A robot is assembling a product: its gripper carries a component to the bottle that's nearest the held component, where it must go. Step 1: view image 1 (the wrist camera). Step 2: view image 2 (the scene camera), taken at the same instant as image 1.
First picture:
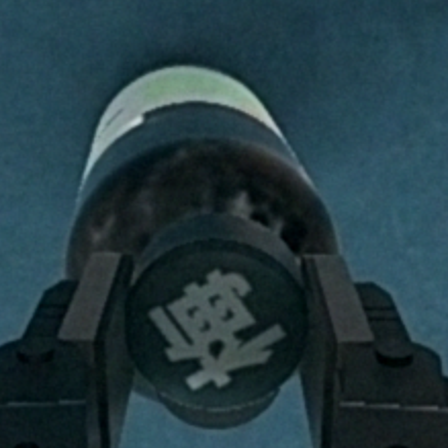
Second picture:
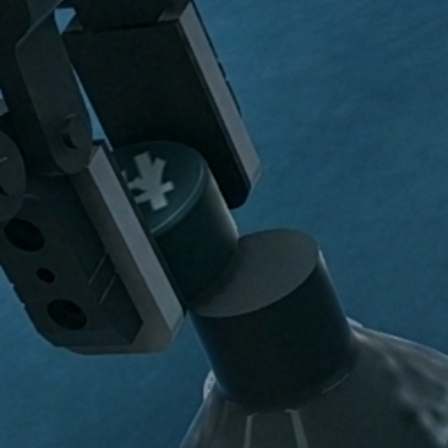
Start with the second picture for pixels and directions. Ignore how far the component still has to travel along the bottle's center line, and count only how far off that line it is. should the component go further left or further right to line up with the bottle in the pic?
further right
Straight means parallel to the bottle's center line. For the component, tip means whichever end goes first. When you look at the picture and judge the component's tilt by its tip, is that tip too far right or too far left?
The tip is too far right.
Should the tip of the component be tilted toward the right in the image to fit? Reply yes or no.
no
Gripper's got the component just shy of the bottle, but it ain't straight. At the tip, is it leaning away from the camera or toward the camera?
Away
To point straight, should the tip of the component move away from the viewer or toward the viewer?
toward
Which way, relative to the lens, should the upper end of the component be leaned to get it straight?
Away from the lens
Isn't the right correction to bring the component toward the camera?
Yes
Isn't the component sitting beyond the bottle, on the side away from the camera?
Yes
